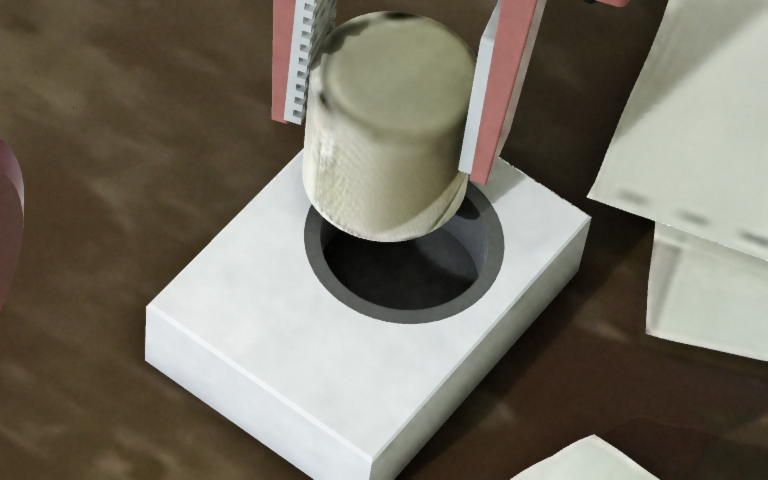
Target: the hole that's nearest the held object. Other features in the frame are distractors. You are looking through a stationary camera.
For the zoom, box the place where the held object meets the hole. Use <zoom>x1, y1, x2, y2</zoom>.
<zoom>210, 20, 590, 400</zoom>
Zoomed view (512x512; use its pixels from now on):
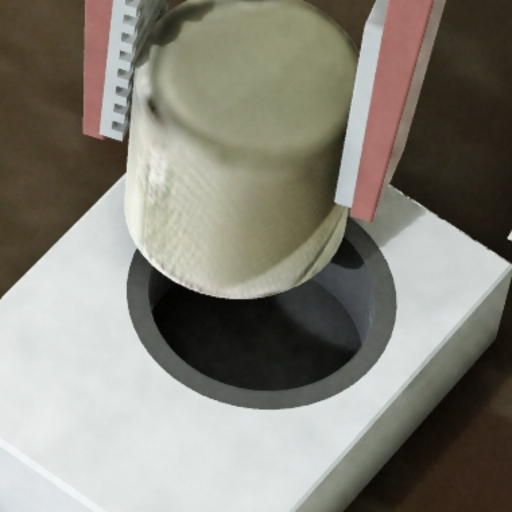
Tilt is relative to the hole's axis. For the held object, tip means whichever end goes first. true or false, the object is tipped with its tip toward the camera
true
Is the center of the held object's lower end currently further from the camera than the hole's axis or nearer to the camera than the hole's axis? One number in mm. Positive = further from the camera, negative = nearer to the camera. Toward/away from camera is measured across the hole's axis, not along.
11.8
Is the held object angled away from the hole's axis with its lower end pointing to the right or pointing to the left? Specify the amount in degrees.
1.0° right
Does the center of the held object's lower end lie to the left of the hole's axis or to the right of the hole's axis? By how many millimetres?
6.6 mm left
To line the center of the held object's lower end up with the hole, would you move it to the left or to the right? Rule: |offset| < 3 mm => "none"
Right
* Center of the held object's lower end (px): (234, 214)
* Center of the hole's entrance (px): (262, 295)
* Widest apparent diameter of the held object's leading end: 222 px
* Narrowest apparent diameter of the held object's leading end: 173 px
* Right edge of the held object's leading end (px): (345, 230)
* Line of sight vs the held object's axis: 38.5°
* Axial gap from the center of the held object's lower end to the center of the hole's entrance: 5.6 mm
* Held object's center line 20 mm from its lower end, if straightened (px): (245, 144)
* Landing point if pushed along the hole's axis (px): (232, 233)
